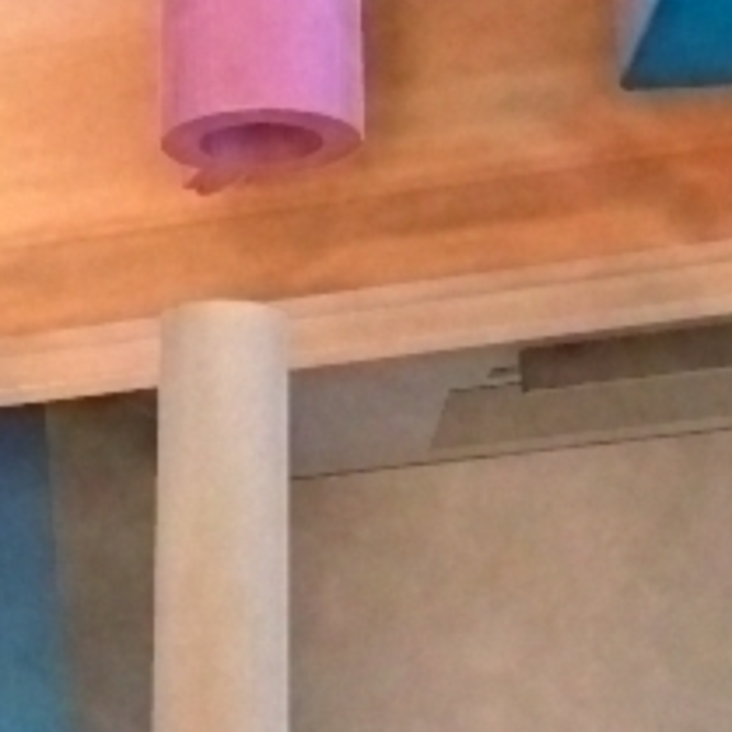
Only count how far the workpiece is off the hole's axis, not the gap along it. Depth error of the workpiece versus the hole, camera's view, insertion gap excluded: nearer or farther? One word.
nearer
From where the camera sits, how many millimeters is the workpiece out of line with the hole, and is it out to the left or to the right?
4.7 mm, to the left
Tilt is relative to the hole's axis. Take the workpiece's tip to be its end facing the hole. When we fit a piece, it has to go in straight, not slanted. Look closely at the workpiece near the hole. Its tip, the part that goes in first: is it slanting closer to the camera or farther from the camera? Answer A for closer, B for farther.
B
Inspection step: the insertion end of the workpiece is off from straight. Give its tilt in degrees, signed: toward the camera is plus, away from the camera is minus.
-3°
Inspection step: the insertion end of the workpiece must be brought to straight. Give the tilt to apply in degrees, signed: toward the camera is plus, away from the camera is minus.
3°
